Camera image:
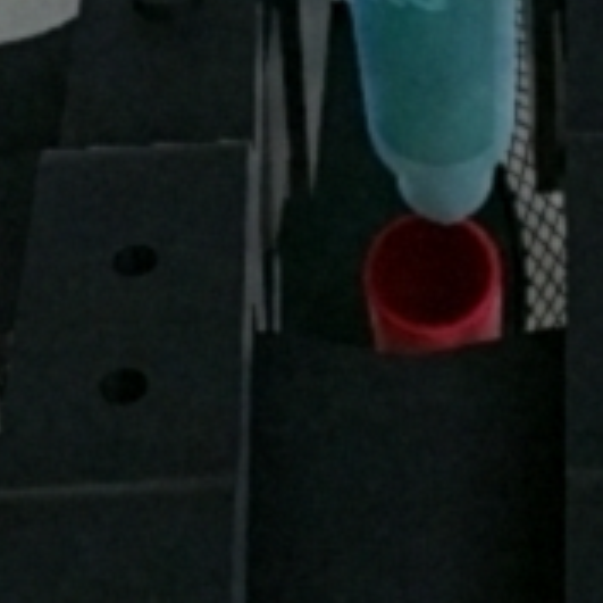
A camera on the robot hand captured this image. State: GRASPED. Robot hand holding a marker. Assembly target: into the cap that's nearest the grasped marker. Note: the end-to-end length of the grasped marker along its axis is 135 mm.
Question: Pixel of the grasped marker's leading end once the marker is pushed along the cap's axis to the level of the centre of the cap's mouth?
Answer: (448, 225)
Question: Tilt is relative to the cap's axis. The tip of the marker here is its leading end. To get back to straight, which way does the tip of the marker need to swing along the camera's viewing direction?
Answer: Toward the camera
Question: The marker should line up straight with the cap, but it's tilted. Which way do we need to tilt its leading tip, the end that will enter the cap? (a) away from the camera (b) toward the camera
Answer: b
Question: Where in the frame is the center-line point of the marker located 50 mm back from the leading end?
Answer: (438, 71)
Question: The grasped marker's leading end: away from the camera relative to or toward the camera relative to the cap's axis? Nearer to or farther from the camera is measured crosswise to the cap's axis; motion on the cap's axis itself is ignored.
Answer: Away
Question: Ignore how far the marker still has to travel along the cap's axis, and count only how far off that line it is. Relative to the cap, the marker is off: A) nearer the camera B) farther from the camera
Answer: B
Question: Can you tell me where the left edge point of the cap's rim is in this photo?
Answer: (374, 275)
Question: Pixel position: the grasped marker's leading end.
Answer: (447, 211)
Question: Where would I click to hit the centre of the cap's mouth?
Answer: (432, 271)
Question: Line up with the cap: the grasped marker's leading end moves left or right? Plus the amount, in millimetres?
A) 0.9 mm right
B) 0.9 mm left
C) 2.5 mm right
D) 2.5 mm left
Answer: D
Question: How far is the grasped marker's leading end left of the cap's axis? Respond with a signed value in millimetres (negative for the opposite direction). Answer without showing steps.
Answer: -2.5
